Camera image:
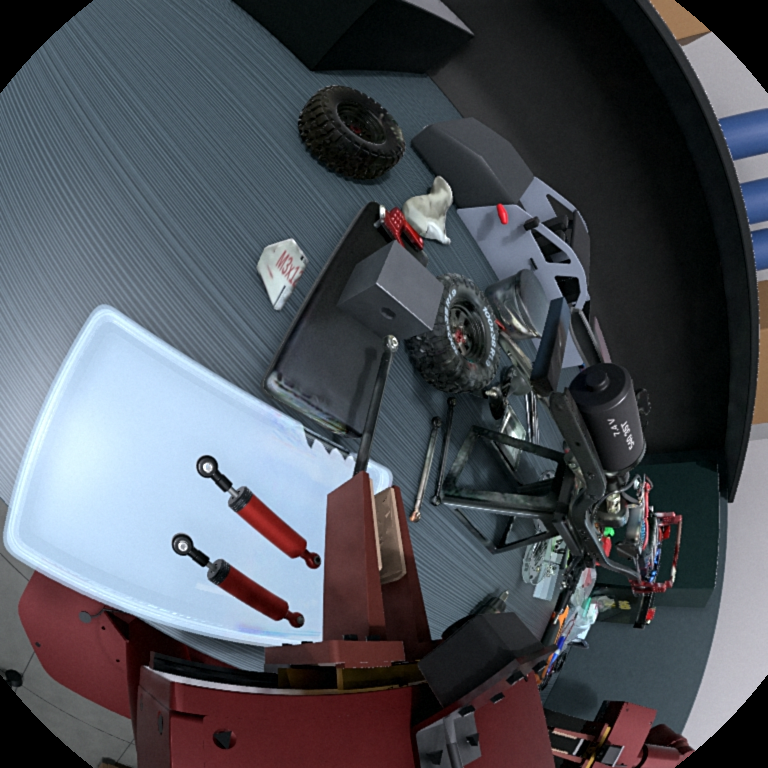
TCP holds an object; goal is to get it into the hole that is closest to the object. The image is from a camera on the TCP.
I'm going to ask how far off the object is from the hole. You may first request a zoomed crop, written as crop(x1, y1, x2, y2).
crop(350, 270, 460, 380)
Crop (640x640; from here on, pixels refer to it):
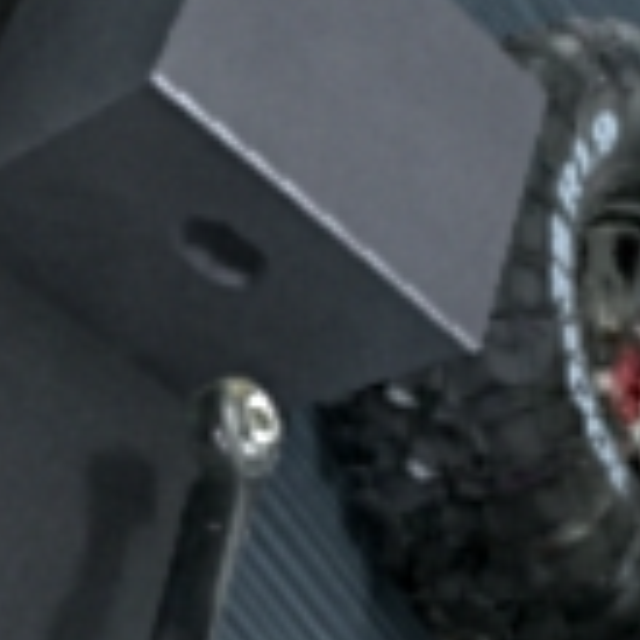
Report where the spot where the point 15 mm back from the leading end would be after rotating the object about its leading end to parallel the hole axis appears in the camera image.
(196, 523)
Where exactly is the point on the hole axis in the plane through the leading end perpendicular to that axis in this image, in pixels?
(173, 379)
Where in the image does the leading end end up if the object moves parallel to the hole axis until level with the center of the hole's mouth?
(285, 263)
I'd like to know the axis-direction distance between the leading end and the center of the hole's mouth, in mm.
15.8
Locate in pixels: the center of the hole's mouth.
(219, 253)
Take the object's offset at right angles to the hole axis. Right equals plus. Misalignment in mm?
6.5 mm
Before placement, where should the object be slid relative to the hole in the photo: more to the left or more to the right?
It should be slid more to the left.
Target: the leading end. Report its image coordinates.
(241, 391)
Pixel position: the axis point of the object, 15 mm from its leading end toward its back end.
(211, 518)
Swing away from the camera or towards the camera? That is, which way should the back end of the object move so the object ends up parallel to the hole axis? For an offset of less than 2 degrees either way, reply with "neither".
Away
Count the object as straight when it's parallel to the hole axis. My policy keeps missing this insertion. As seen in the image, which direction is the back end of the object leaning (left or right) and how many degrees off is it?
Right, 4.5 degrees
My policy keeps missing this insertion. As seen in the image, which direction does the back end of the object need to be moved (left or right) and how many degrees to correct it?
Left, 4.5 degrees
